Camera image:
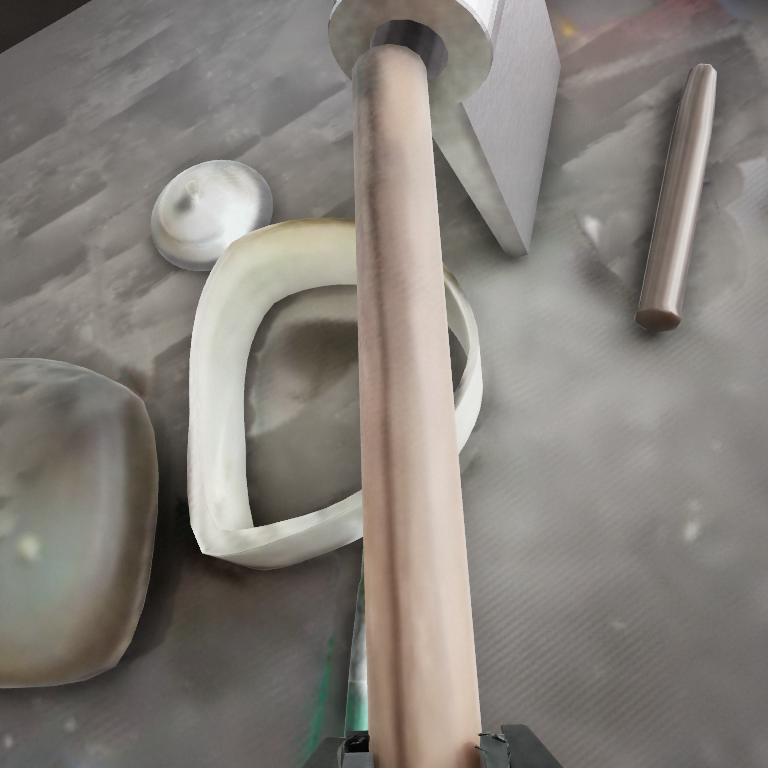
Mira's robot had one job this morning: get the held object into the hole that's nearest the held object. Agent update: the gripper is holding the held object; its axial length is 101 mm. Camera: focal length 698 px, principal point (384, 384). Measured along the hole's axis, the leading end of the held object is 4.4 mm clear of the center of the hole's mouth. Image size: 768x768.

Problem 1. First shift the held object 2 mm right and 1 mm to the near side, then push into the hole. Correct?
Not yet. Tilt the held object's rear end 13° left and 9° to the far side, pivoting on its leading end. Then make that move, and guide it straight in.
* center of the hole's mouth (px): (408, 52)
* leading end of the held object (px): (388, 75)
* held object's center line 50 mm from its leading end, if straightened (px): (305, 391)
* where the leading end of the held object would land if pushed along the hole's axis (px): (395, 51)
